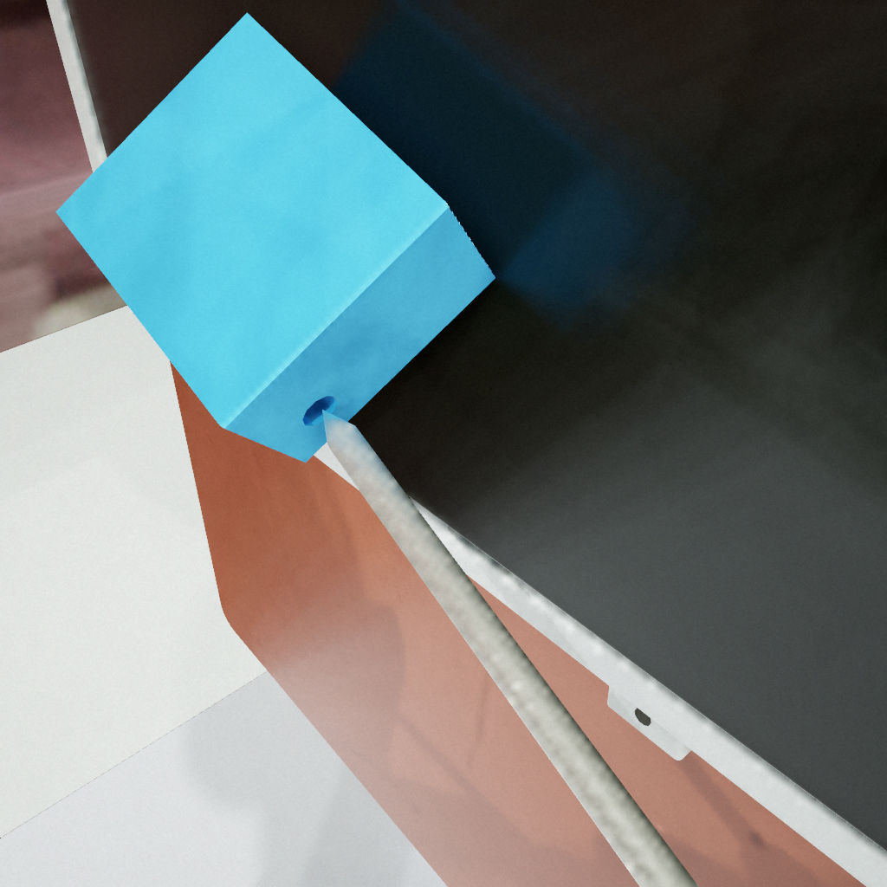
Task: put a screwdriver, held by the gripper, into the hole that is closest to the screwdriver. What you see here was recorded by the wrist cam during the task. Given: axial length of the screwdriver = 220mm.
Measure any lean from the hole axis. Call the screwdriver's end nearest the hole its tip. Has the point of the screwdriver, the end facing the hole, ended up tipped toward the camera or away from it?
Away from it

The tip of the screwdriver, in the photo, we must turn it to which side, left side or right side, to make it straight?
left
